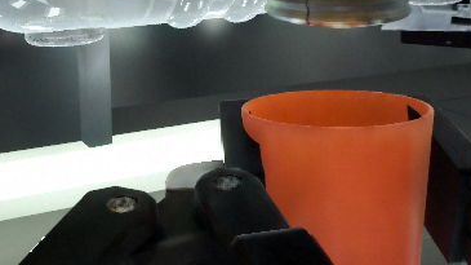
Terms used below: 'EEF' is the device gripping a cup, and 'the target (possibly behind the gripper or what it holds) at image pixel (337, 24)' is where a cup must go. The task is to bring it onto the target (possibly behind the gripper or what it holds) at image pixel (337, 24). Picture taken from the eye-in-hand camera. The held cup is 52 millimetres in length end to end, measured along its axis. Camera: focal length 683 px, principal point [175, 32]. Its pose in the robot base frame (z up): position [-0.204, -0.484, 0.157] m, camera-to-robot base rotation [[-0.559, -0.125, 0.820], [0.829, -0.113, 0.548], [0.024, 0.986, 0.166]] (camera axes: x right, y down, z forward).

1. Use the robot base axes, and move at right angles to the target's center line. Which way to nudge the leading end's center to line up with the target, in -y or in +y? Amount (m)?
+y, 0.002 m

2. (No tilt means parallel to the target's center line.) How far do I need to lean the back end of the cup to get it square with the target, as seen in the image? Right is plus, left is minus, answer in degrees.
-2.6°

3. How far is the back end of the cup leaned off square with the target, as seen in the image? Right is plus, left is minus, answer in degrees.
2.6°

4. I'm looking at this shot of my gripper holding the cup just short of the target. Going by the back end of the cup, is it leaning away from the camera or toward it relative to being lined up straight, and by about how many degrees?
Toward the camera, 4.5°

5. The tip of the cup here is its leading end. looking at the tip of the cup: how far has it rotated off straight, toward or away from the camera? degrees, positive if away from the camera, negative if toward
+4.5°

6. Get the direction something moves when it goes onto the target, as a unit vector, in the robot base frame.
[0.00, 0.00, -1.00]

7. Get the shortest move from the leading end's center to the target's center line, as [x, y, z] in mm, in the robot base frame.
[1.0, 1.7, 0.0]

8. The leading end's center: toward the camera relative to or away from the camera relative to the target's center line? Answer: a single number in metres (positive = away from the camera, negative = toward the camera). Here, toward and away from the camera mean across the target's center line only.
-0.002

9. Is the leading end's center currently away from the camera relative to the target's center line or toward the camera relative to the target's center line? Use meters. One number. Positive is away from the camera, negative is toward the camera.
-0.002
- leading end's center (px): [334, 104]
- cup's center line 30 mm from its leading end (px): [338, 239]
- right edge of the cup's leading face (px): [434, 103]
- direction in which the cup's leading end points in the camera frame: [-0.05, -1.00, -0.08]
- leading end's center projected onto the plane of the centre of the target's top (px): [335, 26]
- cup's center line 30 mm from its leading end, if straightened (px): [332, 234]
